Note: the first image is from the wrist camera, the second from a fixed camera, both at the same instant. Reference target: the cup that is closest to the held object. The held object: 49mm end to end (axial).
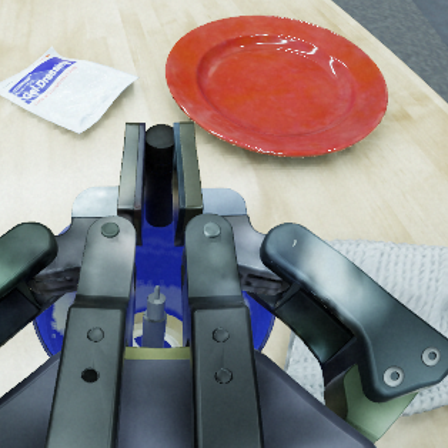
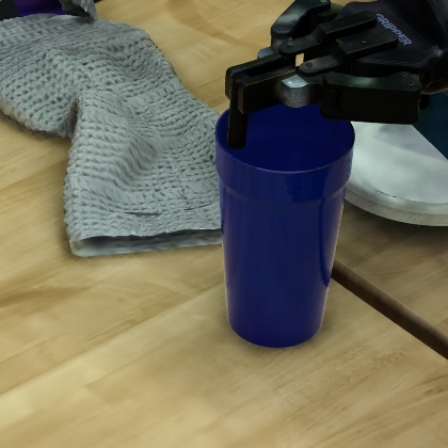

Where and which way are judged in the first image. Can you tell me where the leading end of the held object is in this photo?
[159, 215]
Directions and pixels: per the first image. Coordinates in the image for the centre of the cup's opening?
[154, 290]
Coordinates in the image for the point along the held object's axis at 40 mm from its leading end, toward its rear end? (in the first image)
[161, 151]
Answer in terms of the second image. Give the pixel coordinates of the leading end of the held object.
[236, 143]
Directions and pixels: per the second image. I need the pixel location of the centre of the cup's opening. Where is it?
[284, 132]
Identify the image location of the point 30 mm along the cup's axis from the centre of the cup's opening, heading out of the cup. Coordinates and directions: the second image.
[287, 91]
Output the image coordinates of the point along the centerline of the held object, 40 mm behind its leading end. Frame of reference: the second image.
[240, 89]
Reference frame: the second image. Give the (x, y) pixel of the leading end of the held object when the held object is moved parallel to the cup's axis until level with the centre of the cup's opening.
[236, 144]
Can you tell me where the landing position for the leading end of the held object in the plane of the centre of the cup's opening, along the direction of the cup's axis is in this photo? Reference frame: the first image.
[159, 216]
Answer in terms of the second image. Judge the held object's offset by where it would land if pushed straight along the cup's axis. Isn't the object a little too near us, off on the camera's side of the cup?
Yes
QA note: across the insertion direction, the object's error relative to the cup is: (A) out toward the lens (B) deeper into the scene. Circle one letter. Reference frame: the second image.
A
